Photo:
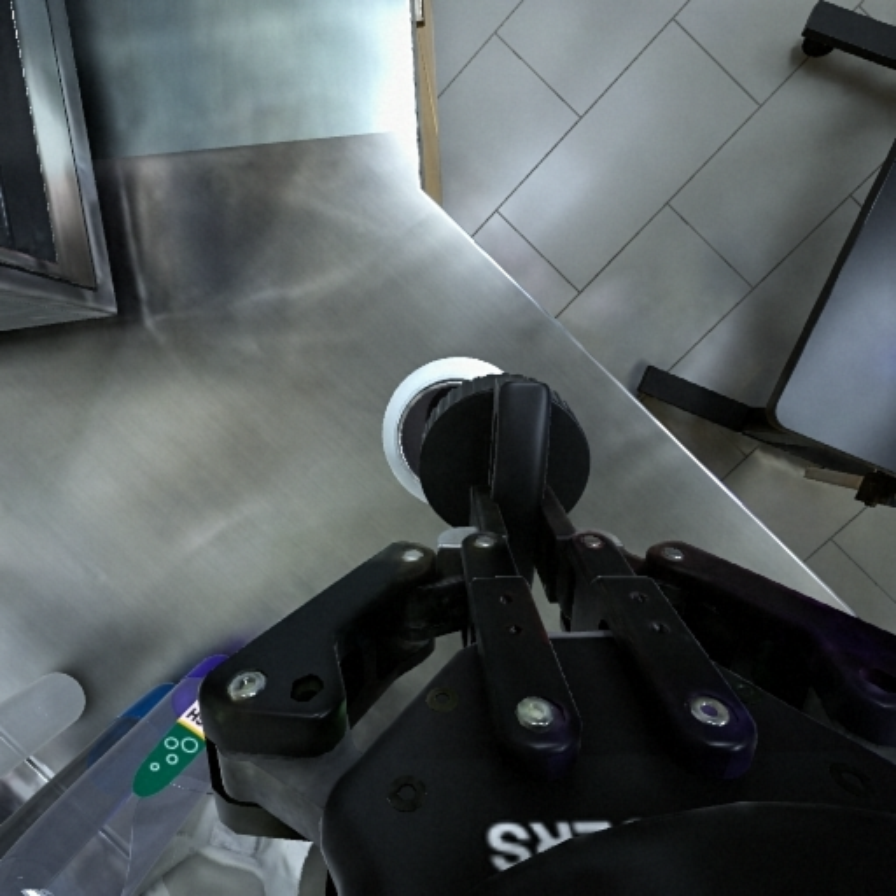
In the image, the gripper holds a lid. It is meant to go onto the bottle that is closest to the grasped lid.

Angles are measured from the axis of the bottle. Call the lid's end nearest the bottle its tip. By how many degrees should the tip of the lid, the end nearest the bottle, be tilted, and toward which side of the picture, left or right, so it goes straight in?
3.1° to the right

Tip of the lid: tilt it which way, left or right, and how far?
3.1° to the right

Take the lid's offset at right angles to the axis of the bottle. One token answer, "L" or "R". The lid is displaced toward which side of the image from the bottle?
R

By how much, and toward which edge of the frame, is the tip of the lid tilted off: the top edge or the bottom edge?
18.4° toward the top edge

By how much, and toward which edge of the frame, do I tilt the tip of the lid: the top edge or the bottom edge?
18.4° toward the bottom edge

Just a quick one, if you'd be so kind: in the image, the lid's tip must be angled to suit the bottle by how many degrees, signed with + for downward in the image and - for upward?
+18.4°
